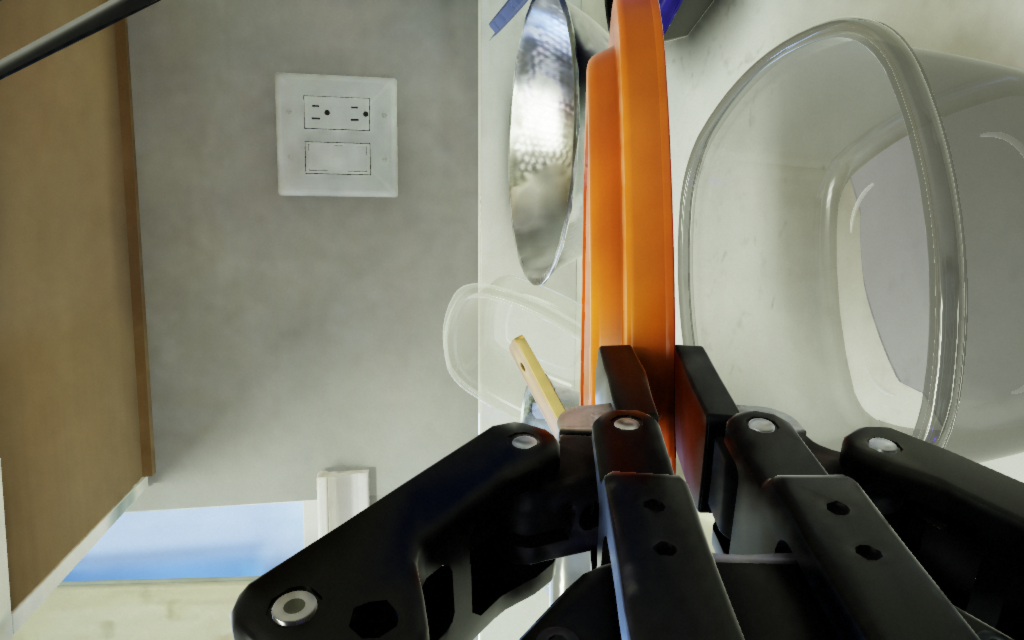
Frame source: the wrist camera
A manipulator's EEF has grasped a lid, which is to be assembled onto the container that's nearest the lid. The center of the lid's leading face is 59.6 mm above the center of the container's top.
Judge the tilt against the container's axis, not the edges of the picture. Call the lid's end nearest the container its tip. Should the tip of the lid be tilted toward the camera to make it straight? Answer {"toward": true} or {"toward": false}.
{"toward": false}

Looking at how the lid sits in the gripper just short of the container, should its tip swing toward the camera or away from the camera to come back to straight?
Its tip should swing 16° away from the camera.

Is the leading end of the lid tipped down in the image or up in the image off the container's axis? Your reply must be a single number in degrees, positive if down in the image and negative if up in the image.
1

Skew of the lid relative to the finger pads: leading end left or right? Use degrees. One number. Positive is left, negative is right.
-86

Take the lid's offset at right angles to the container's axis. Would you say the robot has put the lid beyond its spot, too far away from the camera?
No

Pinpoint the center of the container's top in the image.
(769, 276)

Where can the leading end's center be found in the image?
(640, 277)

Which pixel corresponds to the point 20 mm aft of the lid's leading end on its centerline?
(582, 277)

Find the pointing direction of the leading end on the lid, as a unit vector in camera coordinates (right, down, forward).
[1.00, 0.01, -0.08]

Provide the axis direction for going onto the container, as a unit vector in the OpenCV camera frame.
[0.98, -0.02, 0.19]

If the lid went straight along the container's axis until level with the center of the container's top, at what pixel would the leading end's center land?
(793, 276)

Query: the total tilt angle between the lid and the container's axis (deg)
16°
